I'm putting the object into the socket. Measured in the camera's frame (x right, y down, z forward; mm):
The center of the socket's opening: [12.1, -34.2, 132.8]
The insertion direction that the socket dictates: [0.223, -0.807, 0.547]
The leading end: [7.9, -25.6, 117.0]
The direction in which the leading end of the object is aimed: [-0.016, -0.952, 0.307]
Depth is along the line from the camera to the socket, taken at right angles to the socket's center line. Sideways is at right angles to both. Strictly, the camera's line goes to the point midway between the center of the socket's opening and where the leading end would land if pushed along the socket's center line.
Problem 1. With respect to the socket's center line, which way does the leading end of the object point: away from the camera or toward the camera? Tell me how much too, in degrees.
Toward, 14.9°
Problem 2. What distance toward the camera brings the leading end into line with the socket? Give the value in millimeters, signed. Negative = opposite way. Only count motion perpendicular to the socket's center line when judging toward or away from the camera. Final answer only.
-8.1
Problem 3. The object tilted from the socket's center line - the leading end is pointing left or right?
Left
